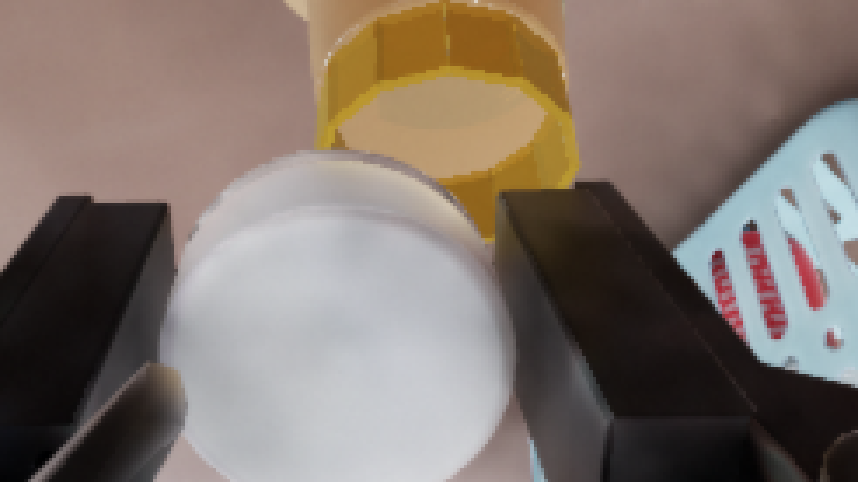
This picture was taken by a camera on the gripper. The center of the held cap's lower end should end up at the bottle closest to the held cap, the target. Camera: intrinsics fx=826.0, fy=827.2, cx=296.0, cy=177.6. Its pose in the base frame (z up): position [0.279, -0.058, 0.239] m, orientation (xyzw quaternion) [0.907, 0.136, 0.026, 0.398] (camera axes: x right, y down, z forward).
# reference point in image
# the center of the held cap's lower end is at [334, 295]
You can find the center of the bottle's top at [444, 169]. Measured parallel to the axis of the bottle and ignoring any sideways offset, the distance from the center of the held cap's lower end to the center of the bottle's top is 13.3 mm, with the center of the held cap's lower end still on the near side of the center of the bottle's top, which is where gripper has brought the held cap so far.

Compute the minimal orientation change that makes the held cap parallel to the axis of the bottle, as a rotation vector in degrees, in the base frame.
[26, 6, 0]
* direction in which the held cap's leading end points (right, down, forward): [0.03, -0.35, 0.94]
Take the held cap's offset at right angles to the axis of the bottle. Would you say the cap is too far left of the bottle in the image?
Yes
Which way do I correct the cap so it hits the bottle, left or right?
right
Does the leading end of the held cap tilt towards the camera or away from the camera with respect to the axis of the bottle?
away
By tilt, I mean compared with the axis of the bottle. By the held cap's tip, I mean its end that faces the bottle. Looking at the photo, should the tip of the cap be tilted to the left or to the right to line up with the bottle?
To the right.
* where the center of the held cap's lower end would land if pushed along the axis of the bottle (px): [337, 214]
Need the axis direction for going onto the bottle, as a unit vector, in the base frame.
[0.00, 0.00, -1.00]
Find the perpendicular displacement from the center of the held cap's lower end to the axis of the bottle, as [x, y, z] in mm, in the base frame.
[10.1, 13.0, 0.0]
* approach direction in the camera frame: [0.06, -0.73, 0.68]
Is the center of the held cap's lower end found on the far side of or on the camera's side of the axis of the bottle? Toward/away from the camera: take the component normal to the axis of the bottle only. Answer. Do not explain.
far side
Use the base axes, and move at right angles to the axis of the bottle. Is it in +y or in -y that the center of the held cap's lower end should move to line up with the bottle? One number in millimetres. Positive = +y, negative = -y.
13.0
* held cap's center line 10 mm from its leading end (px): [335, 338]
